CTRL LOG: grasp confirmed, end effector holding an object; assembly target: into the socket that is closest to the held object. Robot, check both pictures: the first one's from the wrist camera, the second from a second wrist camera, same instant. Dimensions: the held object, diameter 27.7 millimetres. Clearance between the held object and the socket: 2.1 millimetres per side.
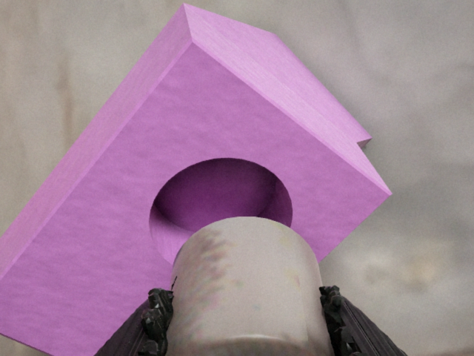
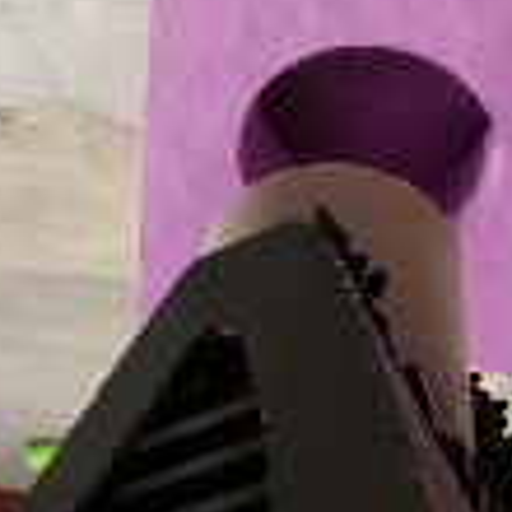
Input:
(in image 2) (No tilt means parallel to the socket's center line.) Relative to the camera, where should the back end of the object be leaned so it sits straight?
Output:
Toward the camera
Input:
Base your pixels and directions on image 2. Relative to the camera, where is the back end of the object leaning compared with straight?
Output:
Away from the camera
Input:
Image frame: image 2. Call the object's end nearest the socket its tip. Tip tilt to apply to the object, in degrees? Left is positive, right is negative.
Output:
-4°
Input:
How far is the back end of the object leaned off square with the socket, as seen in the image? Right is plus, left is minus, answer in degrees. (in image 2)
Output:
4°
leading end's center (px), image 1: (245, 275)
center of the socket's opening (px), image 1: (221, 221)
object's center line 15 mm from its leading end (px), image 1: (246, 333)
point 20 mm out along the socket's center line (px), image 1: (234, 280)
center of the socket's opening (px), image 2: (368, 162)
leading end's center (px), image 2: (332, 259)
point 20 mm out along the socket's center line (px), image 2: (356, 261)
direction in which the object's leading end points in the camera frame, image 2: [0.04, -0.71, 0.70]
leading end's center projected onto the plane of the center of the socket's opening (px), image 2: (347, 156)
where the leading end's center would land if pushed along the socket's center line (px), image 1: (230, 213)
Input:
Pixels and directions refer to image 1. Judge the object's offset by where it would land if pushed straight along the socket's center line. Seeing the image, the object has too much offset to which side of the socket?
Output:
The right
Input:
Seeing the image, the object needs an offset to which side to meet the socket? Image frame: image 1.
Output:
The left
